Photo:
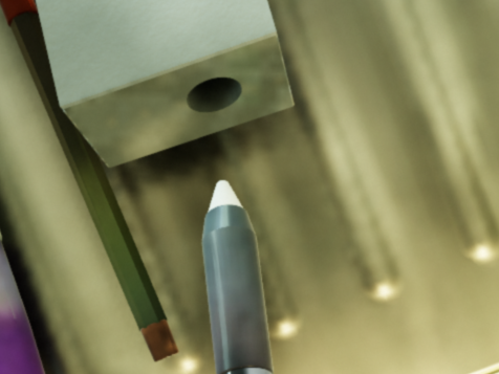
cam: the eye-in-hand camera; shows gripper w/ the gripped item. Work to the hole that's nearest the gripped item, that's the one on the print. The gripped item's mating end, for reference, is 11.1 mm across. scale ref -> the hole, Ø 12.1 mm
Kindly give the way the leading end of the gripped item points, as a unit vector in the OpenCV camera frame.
[-0.11, -0.93, 0.34]

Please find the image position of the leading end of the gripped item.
x=222, y=183

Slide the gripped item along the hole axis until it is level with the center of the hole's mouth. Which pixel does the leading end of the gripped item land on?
x=200, y=100

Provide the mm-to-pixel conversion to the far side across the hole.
2.7

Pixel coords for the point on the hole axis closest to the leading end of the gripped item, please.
x=236, y=177

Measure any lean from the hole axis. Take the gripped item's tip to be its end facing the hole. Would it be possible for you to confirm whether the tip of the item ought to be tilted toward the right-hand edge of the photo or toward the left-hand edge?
It ought to be tilted toward the left-hand edge.

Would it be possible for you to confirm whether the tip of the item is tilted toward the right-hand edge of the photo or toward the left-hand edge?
It is tilted toward the right-hand edge.

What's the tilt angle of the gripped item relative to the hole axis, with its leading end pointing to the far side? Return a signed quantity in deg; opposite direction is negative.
9

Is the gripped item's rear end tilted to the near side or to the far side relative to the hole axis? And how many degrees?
Near side, 9°

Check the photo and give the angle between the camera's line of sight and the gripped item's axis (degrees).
55°

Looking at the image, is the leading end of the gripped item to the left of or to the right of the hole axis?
Left

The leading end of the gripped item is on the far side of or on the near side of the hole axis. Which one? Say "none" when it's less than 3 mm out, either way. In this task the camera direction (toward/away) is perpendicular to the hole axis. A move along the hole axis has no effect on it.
none

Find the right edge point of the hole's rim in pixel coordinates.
x=241, y=87

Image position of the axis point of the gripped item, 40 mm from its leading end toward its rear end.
x=243, y=358

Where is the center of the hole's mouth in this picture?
x=214, y=95

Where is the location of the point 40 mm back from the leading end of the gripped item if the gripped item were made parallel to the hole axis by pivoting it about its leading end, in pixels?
x=270, y=362

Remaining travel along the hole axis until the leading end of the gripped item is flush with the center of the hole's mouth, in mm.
19.7 mm
